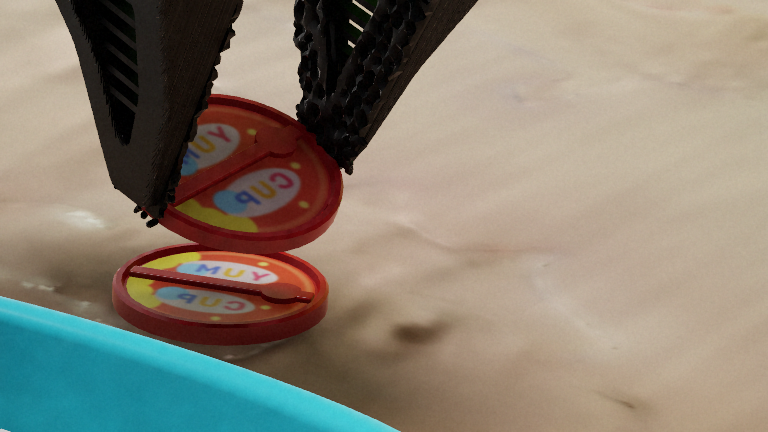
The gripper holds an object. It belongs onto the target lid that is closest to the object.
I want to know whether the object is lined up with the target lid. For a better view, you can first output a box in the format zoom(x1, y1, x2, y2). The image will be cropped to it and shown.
zoom(10, 42, 400, 432)
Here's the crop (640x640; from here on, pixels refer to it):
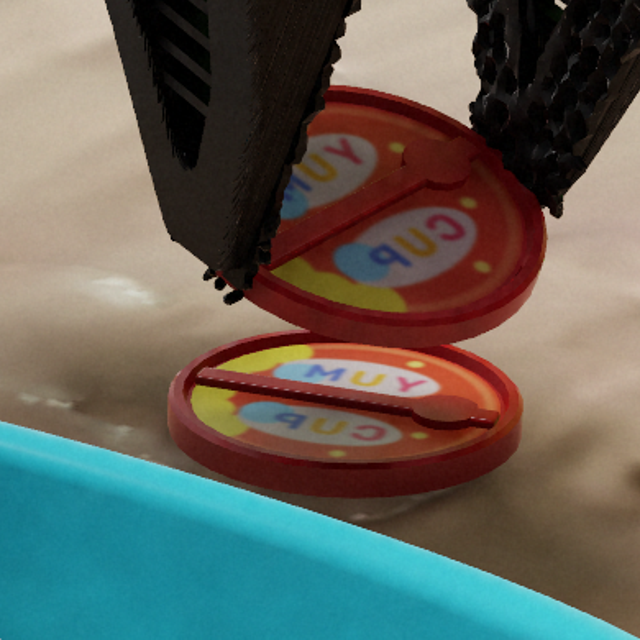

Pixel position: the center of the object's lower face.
[360, 223]

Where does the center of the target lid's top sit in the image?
[346, 392]

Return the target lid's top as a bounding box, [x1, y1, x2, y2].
[168, 326, 523, 465]

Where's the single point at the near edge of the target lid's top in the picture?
[343, 465]

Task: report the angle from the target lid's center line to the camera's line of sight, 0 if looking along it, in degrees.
67

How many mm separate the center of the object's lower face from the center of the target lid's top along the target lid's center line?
31.6 mm

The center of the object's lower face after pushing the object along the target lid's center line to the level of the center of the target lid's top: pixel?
[352, 438]

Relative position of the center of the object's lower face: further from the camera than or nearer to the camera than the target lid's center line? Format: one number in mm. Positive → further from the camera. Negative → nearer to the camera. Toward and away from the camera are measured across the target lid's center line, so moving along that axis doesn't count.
-15.8

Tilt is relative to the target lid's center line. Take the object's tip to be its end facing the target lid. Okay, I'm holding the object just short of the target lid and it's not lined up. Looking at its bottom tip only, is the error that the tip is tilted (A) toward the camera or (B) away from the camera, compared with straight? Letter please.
B

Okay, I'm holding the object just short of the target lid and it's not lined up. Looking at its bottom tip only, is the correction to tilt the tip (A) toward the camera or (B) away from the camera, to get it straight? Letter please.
A

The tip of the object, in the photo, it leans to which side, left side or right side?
left

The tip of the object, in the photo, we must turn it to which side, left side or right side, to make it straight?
right

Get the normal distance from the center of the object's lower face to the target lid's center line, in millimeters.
15.8
